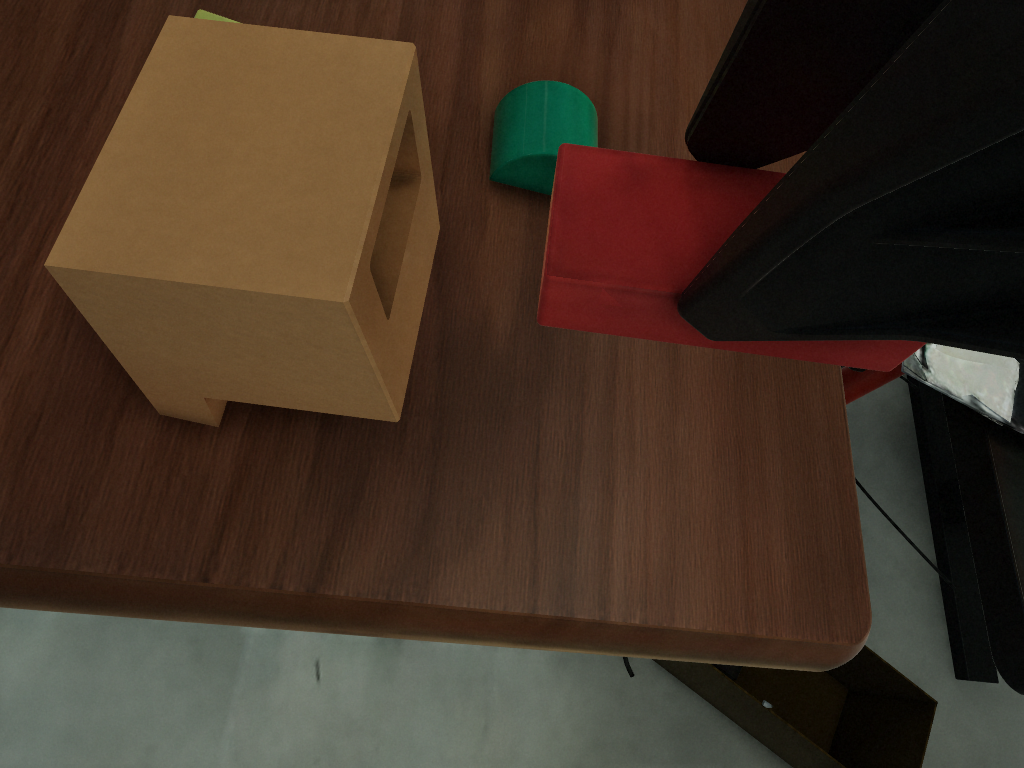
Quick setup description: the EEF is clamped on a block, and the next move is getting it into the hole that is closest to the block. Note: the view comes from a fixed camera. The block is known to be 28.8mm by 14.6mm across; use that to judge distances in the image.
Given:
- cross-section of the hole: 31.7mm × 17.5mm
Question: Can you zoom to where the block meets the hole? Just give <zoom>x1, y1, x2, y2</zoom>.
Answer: <zoom>280, 0, 840, 560</zoom>
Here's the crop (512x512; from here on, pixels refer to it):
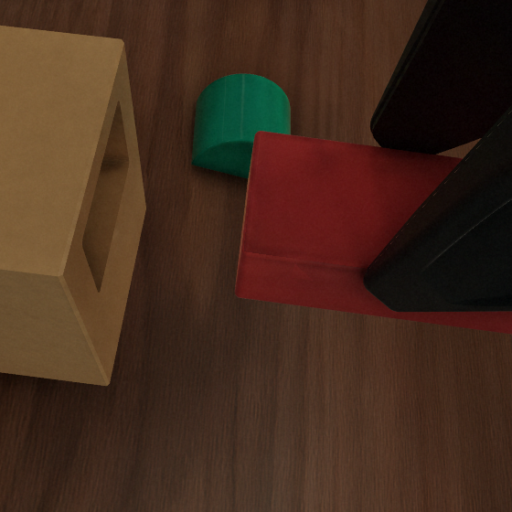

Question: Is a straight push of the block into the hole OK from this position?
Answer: Not yet. Turn the block 4 degrees counterclockwise, as seen from its tail end. Then slide it straight in.

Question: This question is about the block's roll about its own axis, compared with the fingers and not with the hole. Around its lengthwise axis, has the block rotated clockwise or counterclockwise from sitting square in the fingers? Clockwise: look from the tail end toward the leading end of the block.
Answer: clockwise
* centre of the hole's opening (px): [108, 197]
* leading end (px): [243, 213]
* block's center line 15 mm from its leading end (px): [324, 223]
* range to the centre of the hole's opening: 10.8 cm
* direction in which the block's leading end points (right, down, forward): [-0.99, -0.13, -0.01]
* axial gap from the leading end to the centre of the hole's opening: 25.0 mm
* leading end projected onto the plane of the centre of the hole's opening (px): [109, 196]
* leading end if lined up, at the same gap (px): [243, 214]
